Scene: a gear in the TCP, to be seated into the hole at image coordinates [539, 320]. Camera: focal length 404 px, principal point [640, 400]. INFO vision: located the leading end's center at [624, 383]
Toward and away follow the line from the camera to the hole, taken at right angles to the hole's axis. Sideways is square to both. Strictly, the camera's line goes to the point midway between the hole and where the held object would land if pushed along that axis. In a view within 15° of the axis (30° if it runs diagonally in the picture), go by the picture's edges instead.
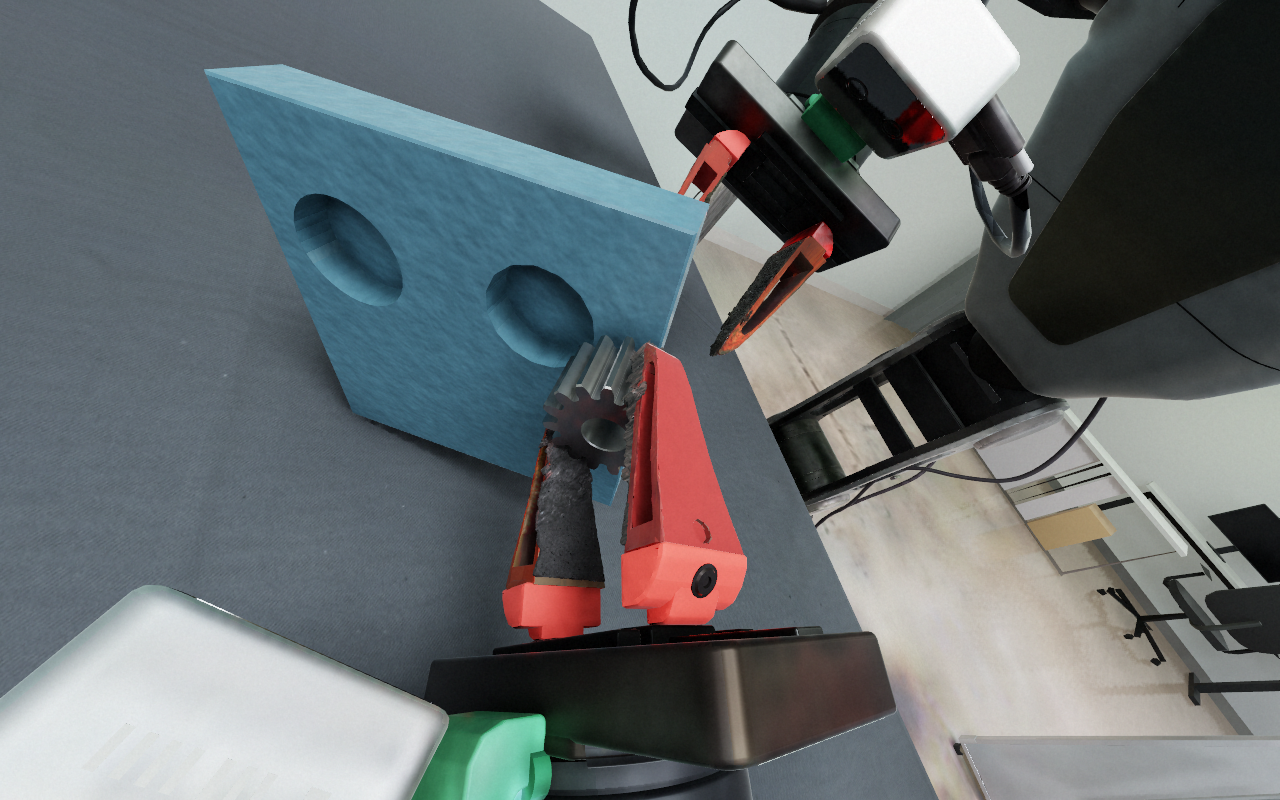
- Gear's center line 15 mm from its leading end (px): [613, 412]
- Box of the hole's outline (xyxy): [486, 265, 593, 367]
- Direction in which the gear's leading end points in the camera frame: [0.22, -0.68, 0.70]
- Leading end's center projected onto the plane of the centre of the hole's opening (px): [632, 366]
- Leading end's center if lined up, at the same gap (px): [526, 335]

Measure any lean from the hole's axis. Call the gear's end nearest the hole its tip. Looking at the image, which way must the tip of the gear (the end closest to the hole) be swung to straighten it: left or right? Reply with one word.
right

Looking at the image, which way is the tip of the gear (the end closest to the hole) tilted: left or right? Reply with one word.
left
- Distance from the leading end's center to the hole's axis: 38.5 mm
